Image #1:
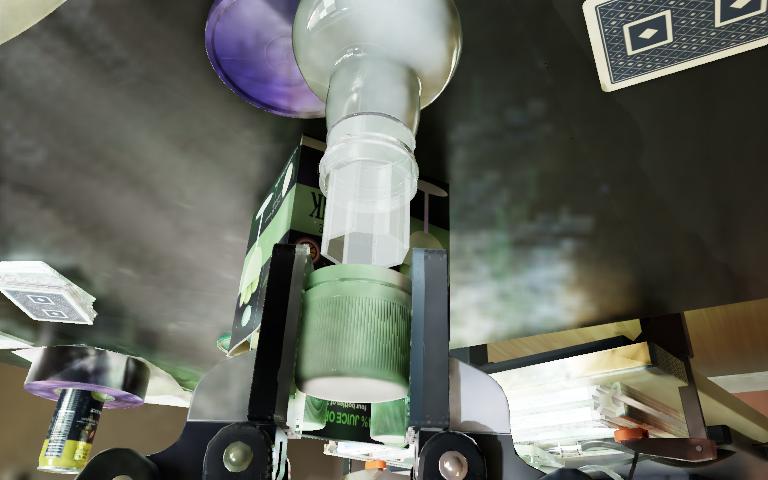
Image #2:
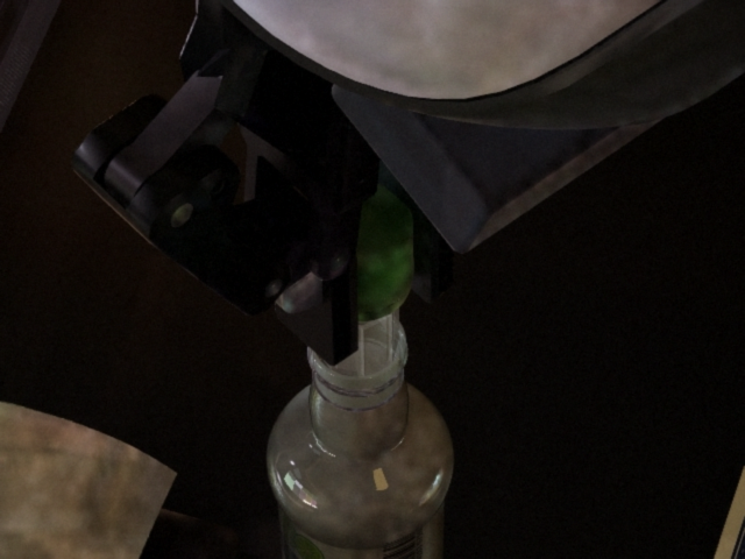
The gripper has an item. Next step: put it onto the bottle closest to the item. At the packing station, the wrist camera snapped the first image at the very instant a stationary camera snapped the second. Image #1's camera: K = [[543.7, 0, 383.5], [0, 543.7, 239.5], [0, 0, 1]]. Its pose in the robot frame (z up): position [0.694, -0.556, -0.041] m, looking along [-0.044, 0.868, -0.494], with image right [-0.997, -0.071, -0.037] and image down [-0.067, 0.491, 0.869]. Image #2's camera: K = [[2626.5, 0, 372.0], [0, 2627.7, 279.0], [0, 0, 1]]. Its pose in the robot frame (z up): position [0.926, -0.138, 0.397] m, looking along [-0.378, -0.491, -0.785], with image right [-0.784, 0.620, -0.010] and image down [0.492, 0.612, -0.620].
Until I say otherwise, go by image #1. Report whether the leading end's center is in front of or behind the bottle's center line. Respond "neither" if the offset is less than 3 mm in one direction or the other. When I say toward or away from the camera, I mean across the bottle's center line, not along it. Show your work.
Image #1: leading end at [359, 287], bottle at [364, 251]
Image #2: leading end at [359, 280], bottle at [356, 296]
Let g be the gap along the axis, d the offset away from image #1's camera, and s the offset to the right in image #1
s ≈ -0.4 mm
In image #1 it looks 8.2 mm out along the axis: 0.88 g + 0.47 d = 8.2
In image #2 it looks 3.7 mm out along the axis: 0.61 g - 0.63 d + 0.48 s = 3.7
Solving: g = 8.3 mm, d = 1.9 mm
Final answer: neither

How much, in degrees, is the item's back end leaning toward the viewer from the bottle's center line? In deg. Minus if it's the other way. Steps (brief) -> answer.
If it were straight, the item would be seen about 66° from end-on
It's seen about 66° from end-on
Its back end leans 66 - 66 = 0°
Final answer: 0

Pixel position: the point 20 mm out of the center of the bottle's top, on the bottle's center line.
[358, 334]

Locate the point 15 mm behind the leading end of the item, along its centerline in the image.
[355, 353]

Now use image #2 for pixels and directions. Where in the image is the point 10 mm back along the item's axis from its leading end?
[358, 254]

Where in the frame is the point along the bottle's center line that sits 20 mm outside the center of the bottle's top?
[354, 243]

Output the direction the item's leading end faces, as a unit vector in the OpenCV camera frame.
[0.00, 0.61, 0.79]

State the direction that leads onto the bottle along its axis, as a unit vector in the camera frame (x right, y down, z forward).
[0.01, 0.62, 0.78]

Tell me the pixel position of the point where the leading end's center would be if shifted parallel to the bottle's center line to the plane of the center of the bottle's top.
[359, 301]

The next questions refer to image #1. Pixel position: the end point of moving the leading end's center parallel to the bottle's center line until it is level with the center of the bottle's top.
[362, 254]

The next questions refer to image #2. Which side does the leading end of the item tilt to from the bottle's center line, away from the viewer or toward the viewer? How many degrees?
1 degree away
